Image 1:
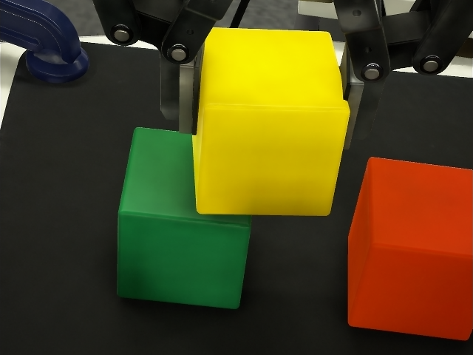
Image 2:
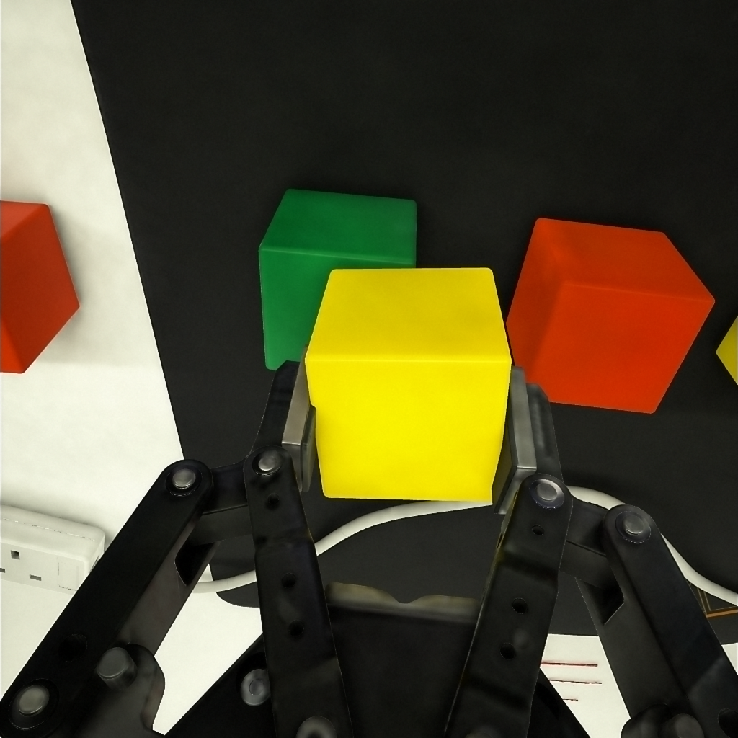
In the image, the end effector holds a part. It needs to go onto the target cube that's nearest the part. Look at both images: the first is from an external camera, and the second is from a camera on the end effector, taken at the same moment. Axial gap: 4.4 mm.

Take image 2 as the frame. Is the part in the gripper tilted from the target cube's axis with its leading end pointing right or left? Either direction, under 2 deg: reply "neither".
neither
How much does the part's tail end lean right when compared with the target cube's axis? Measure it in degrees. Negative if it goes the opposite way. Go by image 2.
-1
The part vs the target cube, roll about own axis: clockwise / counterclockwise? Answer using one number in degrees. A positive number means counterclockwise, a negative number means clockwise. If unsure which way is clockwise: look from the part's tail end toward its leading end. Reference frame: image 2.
7
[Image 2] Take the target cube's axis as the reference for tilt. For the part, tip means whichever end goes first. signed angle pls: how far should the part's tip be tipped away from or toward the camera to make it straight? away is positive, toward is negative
-3°
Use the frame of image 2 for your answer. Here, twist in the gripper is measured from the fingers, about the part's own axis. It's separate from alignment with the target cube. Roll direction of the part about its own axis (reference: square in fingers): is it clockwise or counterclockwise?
counterclockwise
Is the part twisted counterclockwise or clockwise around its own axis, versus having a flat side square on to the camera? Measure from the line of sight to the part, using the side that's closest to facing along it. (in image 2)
counterclockwise
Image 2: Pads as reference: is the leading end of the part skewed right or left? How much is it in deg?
0 deg
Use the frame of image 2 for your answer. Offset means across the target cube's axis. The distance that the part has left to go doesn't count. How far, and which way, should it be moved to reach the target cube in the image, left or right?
26 mm left
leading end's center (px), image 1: [258, 172]
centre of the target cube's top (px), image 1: [190, 173]
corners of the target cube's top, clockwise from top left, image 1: [134, 124], [256, 137], [251, 227], [117, 213]
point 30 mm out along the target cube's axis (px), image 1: [195, 115]
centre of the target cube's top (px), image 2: [334, 320]
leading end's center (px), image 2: [411, 335]
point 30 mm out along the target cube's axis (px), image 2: [323, 377]
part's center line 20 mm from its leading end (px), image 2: [409, 370]
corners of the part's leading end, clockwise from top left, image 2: [330, 267], [492, 265], [482, 395], [342, 394]
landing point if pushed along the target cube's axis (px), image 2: [411, 327]
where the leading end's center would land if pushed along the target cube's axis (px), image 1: [256, 180]
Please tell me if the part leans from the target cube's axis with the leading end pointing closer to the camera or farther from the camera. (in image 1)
closer
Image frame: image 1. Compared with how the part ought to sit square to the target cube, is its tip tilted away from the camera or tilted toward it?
Toward it
